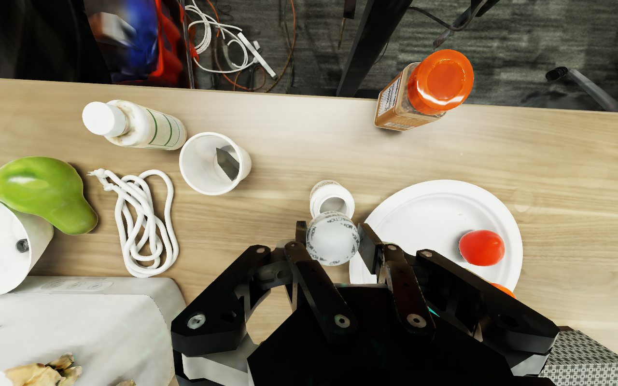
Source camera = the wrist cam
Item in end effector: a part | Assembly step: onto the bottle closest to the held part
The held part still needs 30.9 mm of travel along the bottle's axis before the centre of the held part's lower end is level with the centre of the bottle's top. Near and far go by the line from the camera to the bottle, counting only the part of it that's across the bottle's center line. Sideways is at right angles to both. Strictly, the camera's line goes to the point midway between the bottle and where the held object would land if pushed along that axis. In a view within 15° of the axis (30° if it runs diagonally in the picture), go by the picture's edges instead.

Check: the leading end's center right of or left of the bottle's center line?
left

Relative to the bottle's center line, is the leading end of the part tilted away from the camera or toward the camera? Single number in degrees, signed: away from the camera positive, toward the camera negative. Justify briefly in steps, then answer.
If it were straight, the part would be seen about 20° from end-on
It's seen about 28° from end-on
Its rear end leans 28 - 20 = 8° away from the camera, so its leading end points toward the camera
Answer: -8

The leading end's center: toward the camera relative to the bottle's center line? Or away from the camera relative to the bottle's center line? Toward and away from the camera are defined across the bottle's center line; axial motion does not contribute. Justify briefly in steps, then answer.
Leading end at (330, 233), bottle at (334, 211)
Gap along the axis ≈ 30.9 mm
Pushed straight on, it lands at (327, 222)
Its miss has a component of 7.1 px away from the camera
Scale that way ≈ 1.04 px/mm
Offset = 7.1 / 1.04 = 6.8 mm
Answer: away

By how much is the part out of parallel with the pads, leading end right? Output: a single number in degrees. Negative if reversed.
-1
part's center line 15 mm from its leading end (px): (333, 242)
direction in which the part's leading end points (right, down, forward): [-0.07, -0.27, 0.96]
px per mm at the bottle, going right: 1.1
